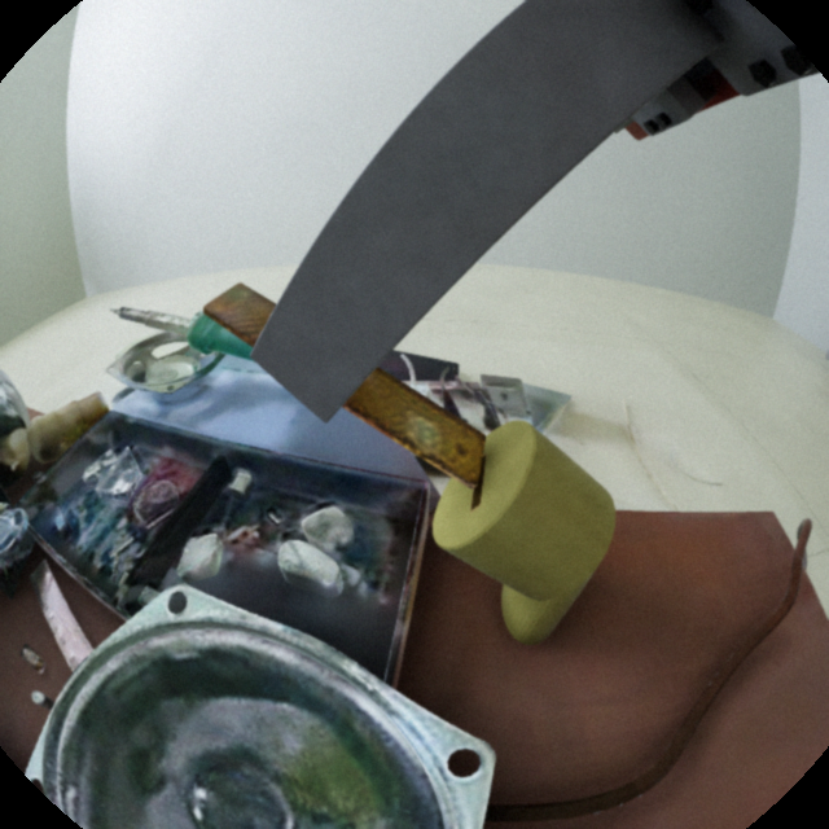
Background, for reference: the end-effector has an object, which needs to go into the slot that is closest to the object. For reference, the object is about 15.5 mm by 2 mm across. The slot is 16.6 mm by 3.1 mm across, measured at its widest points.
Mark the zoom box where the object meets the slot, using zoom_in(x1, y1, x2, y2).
zoom_in(320, 360, 530, 570)
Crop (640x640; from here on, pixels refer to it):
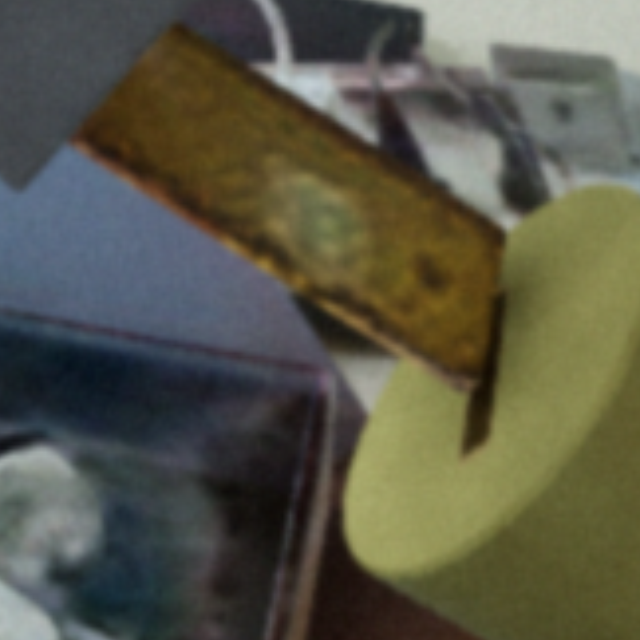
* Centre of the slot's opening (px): x=485, y=368
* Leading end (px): x=495, y=315
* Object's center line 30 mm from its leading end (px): x=149, y=97
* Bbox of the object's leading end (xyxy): [465, 239, 522, 399]
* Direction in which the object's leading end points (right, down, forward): [0.84, 0.53, 0.08]
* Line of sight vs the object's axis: 72°
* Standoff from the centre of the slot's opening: 0.9 mm
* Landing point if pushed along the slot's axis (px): x=504, y=322
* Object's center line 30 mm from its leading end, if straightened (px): x=165, y=72
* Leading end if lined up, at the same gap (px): x=476, y=362

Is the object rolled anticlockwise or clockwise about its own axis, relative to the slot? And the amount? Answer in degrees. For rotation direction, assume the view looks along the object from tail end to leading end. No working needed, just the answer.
Clockwise, 10°

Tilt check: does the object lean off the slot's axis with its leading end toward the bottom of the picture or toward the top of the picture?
Up

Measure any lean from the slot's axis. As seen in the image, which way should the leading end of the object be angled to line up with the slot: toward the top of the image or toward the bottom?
bottom

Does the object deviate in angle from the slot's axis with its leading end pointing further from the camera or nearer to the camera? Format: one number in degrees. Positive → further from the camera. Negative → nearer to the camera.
-5

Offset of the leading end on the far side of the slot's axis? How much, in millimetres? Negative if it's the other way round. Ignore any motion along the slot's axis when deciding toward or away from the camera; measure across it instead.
2.2

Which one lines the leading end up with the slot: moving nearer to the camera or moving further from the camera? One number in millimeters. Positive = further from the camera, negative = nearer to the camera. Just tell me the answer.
-2.2
